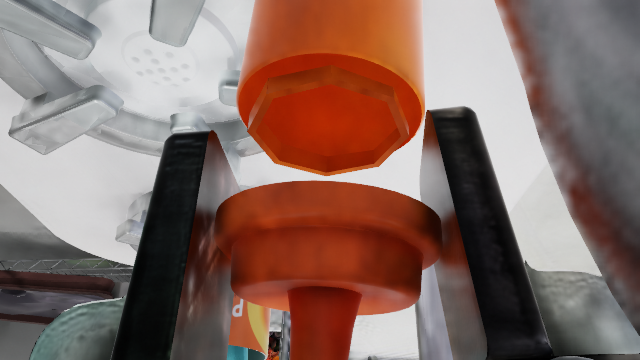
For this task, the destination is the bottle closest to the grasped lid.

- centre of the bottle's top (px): (327, 134)

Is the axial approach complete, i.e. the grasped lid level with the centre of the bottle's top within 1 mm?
no

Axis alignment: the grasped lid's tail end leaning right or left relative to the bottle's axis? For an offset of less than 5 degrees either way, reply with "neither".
neither

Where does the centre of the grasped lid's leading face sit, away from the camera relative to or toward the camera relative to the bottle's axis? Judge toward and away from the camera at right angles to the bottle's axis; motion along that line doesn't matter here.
toward

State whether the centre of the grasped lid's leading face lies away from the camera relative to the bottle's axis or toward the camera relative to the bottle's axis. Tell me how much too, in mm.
2.2 mm toward
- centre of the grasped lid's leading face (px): (328, 223)
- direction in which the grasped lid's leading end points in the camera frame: [0.03, -0.90, 0.44]
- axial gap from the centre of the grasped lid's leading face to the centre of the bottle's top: 19.1 mm
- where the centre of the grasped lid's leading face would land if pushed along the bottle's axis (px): (329, 127)

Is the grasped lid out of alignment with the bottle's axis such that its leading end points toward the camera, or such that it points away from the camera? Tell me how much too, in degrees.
5 degrees toward

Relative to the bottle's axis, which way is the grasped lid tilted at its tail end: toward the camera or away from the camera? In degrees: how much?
5 degrees away
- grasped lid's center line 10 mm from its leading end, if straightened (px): (327, 284)
